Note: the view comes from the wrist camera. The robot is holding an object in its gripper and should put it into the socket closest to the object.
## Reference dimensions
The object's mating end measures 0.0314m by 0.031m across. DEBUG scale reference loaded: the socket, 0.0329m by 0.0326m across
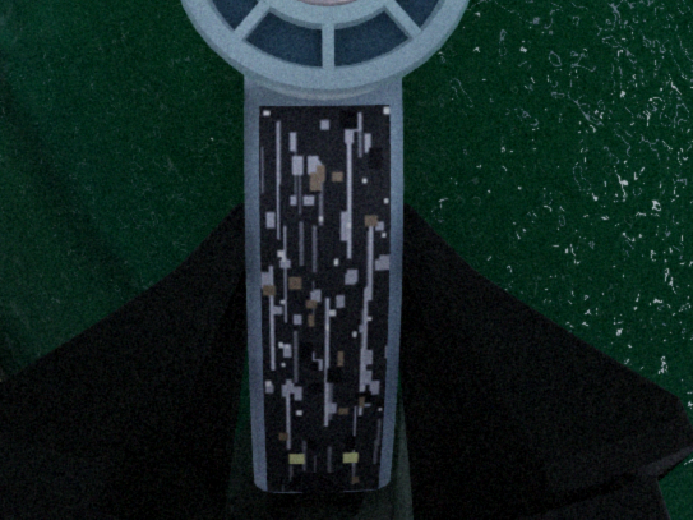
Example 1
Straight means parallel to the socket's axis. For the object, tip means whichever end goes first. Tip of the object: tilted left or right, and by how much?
Left by 12°

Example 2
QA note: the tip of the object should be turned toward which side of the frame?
Right

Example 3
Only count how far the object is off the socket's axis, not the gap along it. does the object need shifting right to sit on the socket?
no

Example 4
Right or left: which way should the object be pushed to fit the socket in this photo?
It should be pushed to the left.

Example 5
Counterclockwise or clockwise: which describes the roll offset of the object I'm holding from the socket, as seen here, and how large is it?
Counterclockwise, 11°.

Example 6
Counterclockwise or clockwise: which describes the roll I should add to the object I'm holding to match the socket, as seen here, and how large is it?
Clockwise, 11°.

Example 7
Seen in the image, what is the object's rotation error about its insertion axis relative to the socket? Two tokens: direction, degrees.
anticlockwise 11

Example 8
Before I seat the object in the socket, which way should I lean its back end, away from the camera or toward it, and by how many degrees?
Away from the camera, by 4 degrees.

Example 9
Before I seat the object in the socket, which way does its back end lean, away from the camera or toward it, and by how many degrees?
Toward the camera, by 4 degrees.

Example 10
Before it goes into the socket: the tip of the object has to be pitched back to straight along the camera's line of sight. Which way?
Toward the lens
